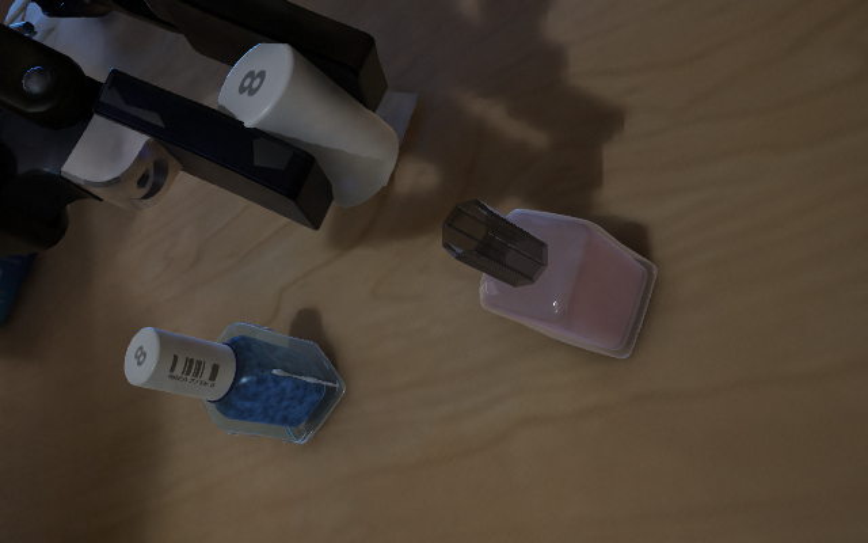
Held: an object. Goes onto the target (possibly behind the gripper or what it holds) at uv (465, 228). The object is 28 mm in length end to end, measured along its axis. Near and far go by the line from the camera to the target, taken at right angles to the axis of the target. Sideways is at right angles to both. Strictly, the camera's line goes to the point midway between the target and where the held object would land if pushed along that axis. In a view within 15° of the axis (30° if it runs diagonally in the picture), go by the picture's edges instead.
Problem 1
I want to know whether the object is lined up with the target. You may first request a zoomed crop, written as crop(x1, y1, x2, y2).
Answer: crop(200, 40, 610, 450)
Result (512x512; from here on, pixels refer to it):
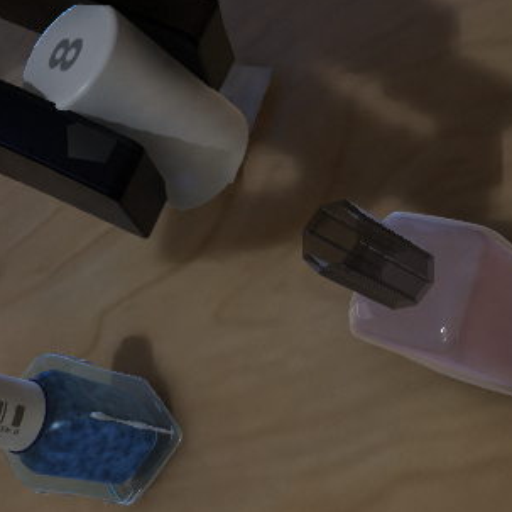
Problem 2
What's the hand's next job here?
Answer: Swing the object's rear end 6 degrees toward the bottom of the picture, pivoting on its leading end. Shift the object 1.2 mm toward the bottom of the picture and 4.4 mm toward the viewer. Then slide it straight on.
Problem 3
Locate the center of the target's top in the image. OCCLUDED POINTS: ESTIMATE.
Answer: (332, 236)
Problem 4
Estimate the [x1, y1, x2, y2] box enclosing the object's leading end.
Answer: [156, 104, 249, 210]
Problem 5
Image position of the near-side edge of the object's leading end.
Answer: (235, 174)
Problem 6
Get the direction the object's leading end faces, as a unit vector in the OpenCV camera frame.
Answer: [0.57, 0.38, 0.73]
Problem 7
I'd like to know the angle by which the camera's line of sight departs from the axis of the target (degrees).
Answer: 41 degrees
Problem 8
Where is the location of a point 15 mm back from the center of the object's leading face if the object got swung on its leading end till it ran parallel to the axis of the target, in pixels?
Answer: (127, 115)
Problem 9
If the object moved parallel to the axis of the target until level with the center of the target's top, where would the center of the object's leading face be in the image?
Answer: (318, 221)
